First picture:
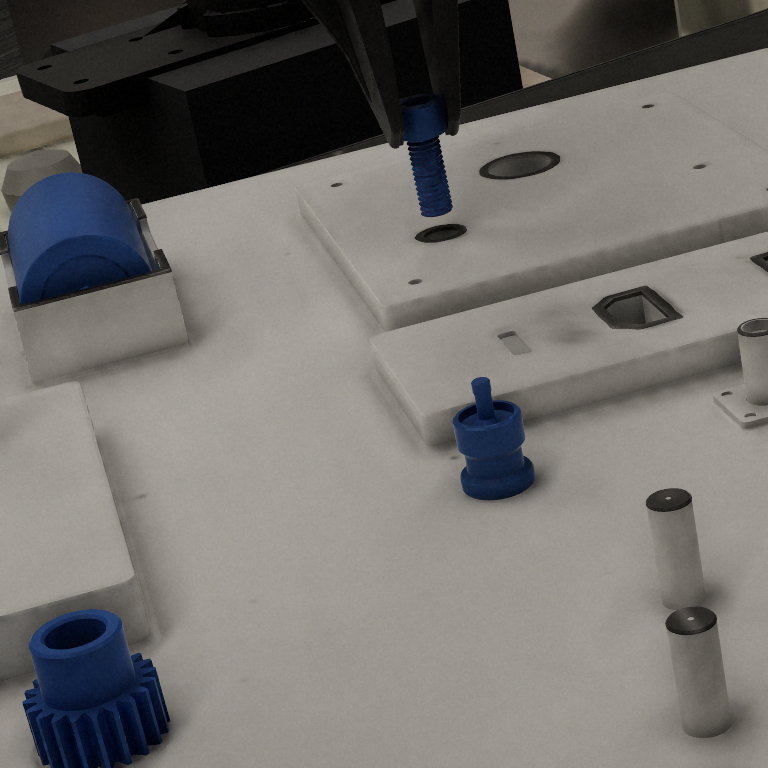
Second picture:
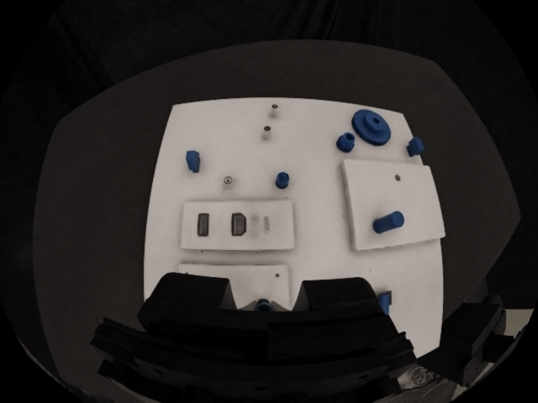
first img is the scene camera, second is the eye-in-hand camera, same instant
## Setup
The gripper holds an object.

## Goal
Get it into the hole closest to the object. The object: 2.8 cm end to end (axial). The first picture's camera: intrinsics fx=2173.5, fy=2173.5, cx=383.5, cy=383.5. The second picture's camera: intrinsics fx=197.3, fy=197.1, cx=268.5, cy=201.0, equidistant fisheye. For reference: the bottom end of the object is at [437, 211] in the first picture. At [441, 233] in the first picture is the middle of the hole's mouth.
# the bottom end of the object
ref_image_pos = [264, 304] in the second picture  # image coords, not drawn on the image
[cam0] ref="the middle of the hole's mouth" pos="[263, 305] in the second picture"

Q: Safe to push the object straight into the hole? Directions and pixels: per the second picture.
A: Not yet. Move the object 1.7 mm down in the image. Then guide it straight in.
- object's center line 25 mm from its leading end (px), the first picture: [420, 115]
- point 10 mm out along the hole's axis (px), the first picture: [434, 195]
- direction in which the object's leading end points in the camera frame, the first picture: [0.17, 0.90, 0.40]
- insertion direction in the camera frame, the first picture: [0.19, 0.91, 0.38]
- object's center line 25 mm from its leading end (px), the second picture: [263, 310]
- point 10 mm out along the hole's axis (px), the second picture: [263, 307]
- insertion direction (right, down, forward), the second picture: [-0.03, 0.30, 0.95]
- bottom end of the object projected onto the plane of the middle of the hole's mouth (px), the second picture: [264, 303]
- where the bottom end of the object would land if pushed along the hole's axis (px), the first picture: [441, 235]
